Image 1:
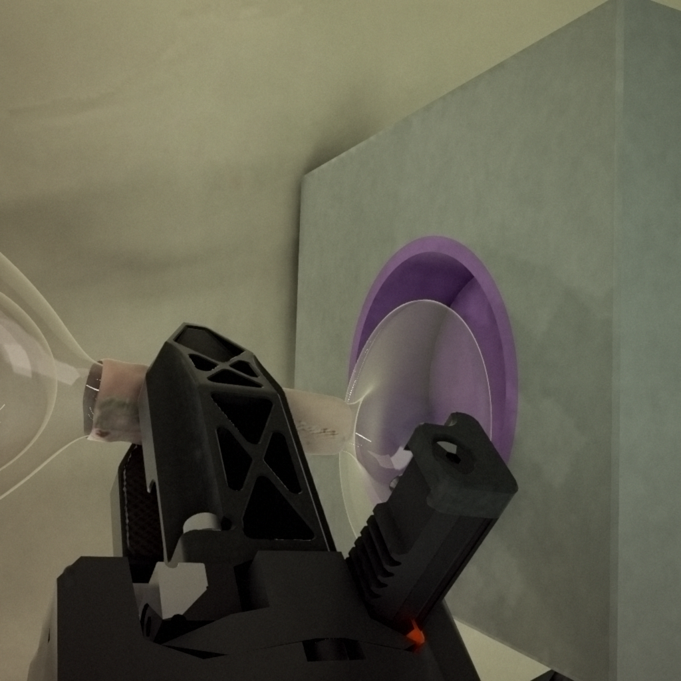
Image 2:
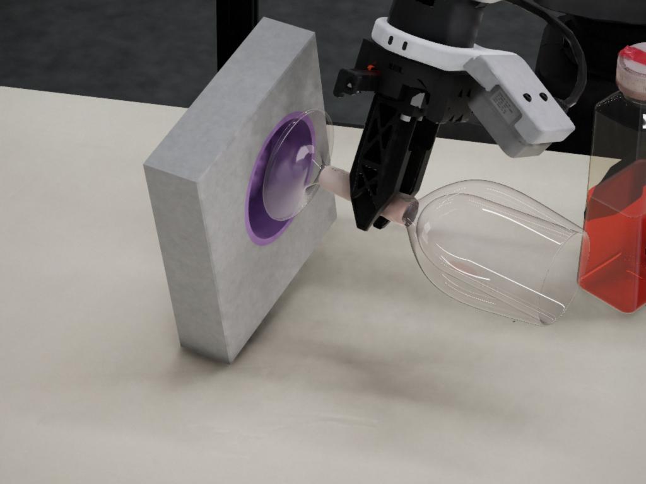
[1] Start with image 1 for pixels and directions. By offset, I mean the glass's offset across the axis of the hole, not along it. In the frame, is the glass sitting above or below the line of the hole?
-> Below
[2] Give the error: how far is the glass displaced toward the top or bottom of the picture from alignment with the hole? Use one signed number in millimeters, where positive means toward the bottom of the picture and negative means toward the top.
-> +11.4 mm
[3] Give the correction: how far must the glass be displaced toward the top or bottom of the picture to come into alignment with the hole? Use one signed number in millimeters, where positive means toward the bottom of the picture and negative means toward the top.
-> -11.4 mm
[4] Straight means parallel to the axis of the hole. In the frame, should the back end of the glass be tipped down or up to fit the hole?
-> down
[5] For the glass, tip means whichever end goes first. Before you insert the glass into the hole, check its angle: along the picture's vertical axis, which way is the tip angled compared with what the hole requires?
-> Down
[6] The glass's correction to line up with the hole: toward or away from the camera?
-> Away
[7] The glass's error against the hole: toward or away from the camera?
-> Toward
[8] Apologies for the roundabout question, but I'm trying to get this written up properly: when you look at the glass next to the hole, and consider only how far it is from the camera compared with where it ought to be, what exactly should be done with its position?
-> Move it farther from the camera
